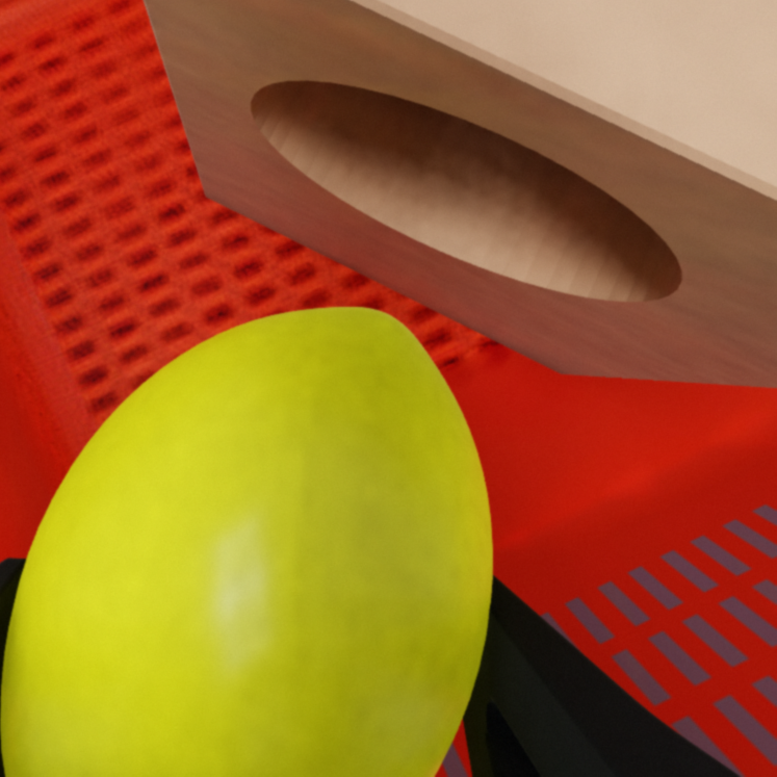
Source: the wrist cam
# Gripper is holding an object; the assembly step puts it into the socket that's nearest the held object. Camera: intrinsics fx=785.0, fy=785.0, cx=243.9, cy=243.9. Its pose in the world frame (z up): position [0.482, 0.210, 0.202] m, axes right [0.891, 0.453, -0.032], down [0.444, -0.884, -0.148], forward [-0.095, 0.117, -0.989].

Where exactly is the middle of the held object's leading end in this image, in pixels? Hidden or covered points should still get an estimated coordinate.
(388,314)
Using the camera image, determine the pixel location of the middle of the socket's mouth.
(446,201)
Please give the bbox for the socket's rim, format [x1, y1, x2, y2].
[250, 80, 681, 301]
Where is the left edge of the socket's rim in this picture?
(252,115)
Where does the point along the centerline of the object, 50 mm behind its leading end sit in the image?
(209,677)
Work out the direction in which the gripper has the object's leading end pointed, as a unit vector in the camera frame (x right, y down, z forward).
[0.45, -0.89, 0.02]
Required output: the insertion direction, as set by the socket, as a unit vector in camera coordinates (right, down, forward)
[0.45, -0.88, 0.12]
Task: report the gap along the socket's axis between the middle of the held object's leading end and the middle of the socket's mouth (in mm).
17.2 mm
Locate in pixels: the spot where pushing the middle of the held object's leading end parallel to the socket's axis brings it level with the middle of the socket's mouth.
(446,193)
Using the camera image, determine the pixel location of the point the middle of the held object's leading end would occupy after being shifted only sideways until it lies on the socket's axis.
(389,318)
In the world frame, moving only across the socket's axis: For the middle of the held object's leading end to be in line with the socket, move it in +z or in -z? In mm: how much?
-z, 3.7 mm
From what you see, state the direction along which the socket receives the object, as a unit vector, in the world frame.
[0.00, 1.00, 0.00]
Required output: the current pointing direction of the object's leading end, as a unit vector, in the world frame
[0.00, 1.00, 0.10]
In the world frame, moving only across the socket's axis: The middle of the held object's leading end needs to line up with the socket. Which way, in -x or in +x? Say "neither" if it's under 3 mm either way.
neither
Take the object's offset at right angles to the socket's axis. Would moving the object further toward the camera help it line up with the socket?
No
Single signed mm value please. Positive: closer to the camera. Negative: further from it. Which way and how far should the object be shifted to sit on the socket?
-3.7
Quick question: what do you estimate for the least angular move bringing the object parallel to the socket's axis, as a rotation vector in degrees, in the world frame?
[-6, 0, 0]
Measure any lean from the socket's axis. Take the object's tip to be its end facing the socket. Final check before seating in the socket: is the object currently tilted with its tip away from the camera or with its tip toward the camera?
It is tilted with its tip 6° toward the camera.
